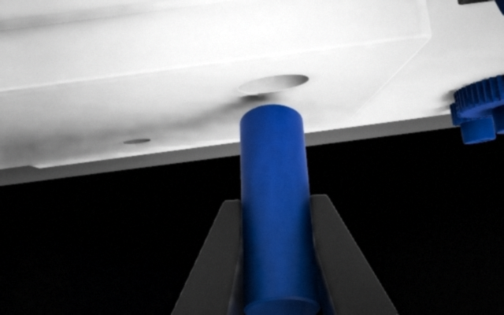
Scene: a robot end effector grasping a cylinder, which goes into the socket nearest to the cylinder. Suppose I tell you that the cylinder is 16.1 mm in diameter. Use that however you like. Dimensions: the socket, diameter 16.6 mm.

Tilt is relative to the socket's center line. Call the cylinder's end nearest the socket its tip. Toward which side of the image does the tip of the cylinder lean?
Right
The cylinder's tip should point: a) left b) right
a
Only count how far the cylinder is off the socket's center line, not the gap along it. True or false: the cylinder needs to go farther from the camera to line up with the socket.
False
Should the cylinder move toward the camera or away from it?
toward
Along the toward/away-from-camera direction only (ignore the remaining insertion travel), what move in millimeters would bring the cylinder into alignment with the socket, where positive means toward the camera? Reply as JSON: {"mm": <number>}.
{"mm": 11.3}
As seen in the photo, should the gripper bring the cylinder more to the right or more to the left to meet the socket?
It should bring it more to the right.
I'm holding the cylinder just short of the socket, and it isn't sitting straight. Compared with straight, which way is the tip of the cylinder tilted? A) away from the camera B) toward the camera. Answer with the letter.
A
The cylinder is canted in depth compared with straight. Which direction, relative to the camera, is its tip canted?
Away from the camera
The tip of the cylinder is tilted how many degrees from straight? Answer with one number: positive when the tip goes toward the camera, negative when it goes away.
-27.3°
